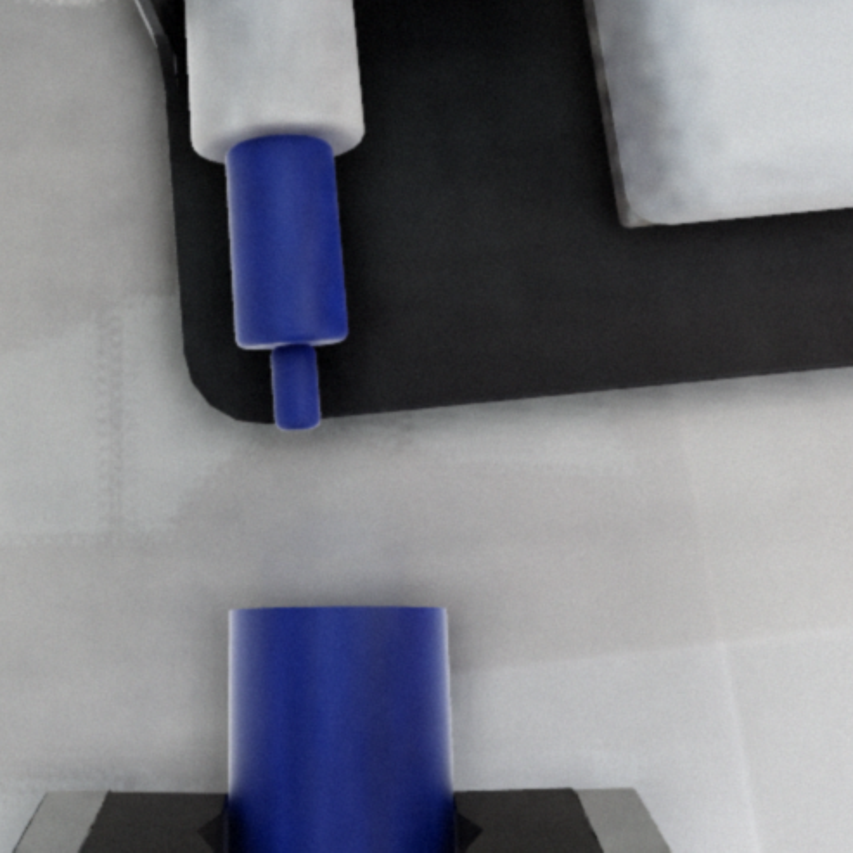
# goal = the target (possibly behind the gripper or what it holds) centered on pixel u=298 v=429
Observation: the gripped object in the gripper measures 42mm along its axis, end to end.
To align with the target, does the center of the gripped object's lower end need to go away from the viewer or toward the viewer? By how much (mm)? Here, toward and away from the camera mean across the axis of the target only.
Hard to tell from this view: probably between 2.0 mm toward and 14.0 mm away. I'd look again from closer, or from another side.
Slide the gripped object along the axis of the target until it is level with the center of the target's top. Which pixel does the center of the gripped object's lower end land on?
[321, 429]
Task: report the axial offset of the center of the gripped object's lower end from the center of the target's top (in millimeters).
15.4 mm
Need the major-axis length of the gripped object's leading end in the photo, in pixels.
216 px
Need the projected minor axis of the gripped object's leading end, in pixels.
7 px
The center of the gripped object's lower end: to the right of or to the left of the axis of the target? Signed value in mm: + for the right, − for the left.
2.1
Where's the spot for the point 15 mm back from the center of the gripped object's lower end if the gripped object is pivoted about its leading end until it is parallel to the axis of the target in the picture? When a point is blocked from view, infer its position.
[354, 799]
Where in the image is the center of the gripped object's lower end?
[337, 609]
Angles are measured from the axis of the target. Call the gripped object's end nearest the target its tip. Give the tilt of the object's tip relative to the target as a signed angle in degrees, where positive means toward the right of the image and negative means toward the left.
+5°
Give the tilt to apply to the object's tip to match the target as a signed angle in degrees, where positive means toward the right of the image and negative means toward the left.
-5°
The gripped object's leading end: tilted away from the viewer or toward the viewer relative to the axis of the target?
Away
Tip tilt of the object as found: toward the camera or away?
As found, the tip is tilted 14° away from the camera.
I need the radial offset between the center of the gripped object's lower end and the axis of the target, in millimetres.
4.3 mm
